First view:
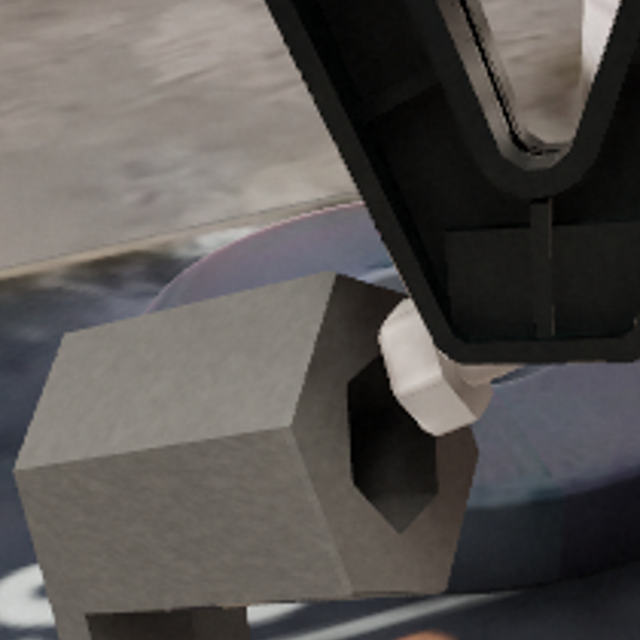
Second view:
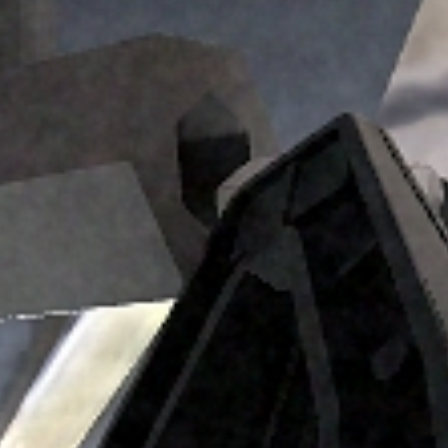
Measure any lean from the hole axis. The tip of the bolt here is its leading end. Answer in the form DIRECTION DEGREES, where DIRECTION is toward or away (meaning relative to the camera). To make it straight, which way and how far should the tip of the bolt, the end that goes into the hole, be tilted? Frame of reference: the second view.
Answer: toward 15
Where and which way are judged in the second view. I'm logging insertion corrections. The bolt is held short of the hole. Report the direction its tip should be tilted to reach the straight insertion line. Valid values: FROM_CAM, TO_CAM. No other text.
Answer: TO_CAM
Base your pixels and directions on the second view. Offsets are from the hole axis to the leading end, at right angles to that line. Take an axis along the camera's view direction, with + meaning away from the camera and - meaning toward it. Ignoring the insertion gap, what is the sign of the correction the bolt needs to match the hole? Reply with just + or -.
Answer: +
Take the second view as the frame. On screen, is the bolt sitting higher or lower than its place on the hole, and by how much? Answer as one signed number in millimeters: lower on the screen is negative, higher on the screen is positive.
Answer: -4.9 mm
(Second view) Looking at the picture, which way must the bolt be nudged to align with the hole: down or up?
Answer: Up
